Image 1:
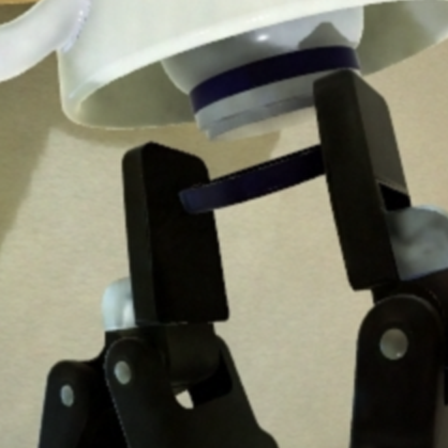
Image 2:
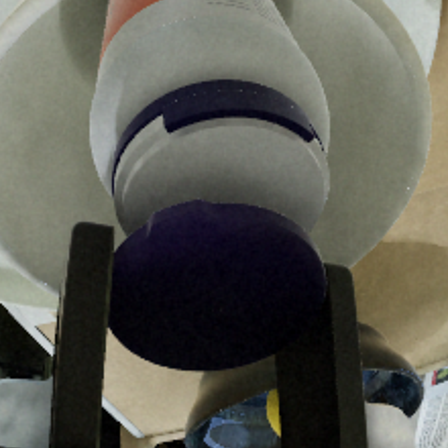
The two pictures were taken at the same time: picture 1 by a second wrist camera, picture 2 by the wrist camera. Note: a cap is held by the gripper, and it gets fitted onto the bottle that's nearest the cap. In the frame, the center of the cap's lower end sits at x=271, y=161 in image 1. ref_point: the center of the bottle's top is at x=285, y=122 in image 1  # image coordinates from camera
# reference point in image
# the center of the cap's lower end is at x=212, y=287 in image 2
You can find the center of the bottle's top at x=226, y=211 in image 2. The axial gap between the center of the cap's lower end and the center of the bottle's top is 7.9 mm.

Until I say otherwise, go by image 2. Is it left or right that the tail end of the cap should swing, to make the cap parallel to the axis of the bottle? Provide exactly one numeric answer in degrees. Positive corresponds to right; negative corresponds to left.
-1

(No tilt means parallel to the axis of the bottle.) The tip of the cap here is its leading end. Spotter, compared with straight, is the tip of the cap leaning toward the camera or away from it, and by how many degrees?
Away from the camera, 5°

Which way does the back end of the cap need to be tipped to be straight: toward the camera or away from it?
The back end needs to be tipped away from the camera.

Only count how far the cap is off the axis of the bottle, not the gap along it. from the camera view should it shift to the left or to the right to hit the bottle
to the right

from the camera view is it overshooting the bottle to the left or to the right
to the left

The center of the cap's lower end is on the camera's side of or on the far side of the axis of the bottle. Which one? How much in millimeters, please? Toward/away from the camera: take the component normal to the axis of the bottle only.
10 mm to the far side

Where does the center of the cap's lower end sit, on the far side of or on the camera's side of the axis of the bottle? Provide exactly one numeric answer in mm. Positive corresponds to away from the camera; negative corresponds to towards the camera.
10

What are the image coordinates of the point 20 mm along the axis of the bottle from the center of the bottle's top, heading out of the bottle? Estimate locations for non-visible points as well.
x=244, y=305

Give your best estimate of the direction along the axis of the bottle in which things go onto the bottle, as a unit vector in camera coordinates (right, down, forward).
[-0.16, -0.67, 0.72]

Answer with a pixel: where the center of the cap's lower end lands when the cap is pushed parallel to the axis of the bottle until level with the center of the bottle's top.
x=207, y=253

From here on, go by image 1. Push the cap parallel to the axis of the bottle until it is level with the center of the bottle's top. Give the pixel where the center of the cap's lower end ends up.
x=261, y=124
